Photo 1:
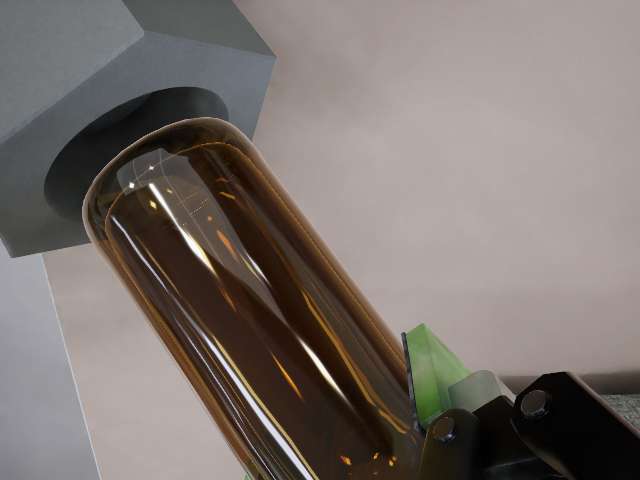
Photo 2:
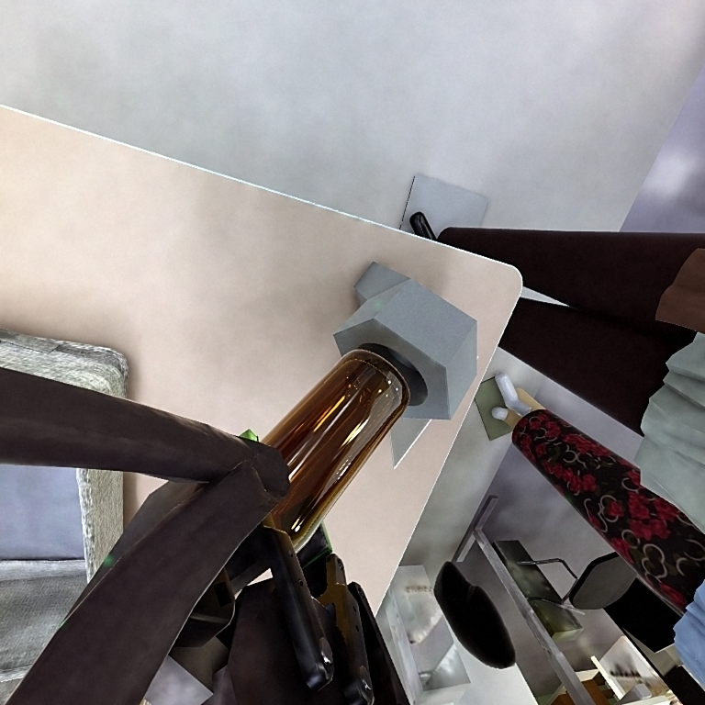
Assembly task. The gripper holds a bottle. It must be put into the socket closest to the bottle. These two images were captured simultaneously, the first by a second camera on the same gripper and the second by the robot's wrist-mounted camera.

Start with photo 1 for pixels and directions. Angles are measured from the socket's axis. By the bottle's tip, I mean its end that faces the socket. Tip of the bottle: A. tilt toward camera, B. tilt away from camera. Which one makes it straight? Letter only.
B
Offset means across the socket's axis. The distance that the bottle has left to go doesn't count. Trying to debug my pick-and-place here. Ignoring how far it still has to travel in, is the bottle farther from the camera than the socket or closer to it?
Farther
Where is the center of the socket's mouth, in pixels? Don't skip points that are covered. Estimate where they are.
[144, 159]
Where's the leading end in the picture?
[159, 171]
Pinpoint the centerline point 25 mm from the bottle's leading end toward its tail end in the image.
[207, 237]
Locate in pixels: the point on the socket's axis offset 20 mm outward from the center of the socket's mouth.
[181, 214]
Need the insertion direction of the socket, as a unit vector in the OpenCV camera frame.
[-0.58, -0.79, 0.20]
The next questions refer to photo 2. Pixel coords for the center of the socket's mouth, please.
[388, 376]
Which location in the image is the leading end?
[379, 376]
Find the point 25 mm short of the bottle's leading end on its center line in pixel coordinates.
[356, 402]
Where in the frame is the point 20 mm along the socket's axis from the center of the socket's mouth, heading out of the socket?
[371, 397]
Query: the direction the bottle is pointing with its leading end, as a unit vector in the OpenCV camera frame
[0.62, -0.64, 0.46]
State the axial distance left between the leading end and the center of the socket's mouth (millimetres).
2 mm
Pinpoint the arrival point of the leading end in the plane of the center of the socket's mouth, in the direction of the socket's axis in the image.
[381, 373]
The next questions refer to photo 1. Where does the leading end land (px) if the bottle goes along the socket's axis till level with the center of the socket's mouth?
[155, 164]
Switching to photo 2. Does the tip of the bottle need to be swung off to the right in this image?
No.
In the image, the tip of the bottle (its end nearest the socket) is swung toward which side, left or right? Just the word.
right
